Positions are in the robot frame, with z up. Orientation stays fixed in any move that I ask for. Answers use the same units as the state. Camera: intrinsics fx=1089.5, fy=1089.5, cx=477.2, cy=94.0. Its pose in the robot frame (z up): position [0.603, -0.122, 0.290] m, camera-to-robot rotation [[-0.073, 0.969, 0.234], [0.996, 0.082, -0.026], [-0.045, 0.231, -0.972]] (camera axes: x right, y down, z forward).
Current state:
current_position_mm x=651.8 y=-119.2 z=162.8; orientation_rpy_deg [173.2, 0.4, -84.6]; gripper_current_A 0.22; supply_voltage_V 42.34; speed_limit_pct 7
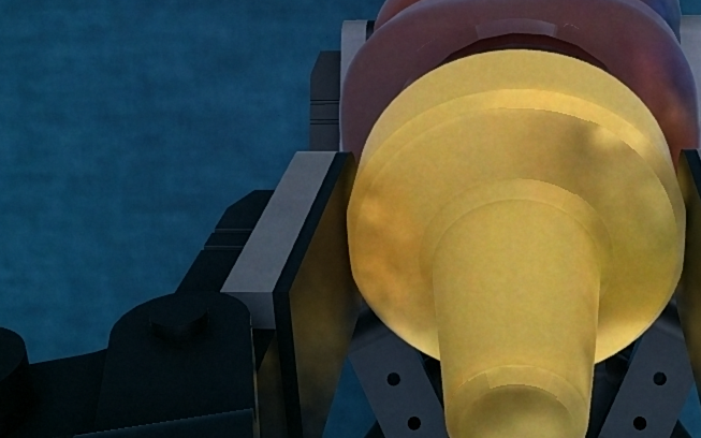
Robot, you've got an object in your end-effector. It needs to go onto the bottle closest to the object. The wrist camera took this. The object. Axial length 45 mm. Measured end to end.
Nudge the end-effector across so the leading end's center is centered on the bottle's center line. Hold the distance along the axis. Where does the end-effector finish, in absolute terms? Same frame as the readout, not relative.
x=652.1 y=-118.8 z=162.8
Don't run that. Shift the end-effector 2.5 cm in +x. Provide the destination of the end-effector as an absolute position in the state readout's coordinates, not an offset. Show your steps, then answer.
Now at x=651.8 y=-119.2 z=162.8
Move by x=25.0 y=0.0 z=0.0
x: 651.8 + 25.0 = 676.8
y: -119.2 + 0.0 = -119.2
z: 162.8 + 0.0 = 162.8
=> x=676.8 y=-119.2 z=162.8
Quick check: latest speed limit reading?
7%
